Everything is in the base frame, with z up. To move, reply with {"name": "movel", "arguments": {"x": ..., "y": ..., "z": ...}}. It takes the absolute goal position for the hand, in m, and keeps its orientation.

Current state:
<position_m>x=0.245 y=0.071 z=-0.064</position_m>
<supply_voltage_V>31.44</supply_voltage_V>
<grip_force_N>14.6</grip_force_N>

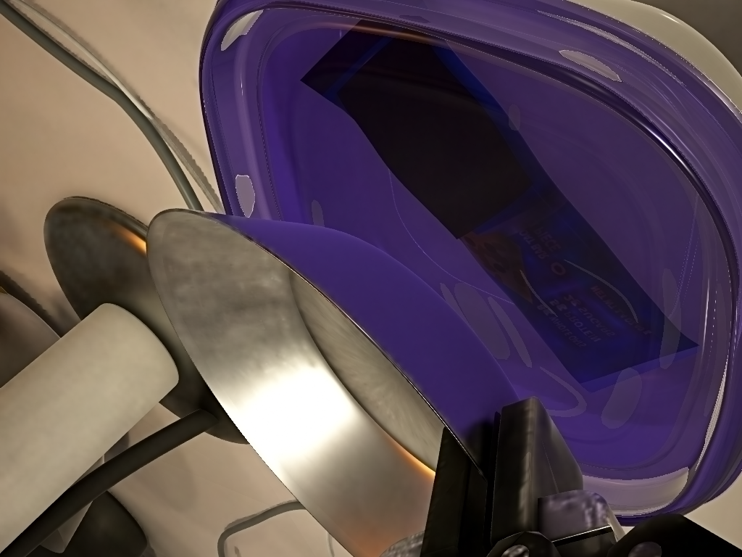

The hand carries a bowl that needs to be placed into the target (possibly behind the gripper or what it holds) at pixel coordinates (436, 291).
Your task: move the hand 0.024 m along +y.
{"name": "movel", "arguments": {"x": 0.245, "y": 0.095, "z": -0.064}}

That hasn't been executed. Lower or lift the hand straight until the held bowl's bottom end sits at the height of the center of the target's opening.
{"name": "movel", "arguments": {"x": 0.245, "y": 0.071, "z": -0.090}}

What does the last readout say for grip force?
14.6 N
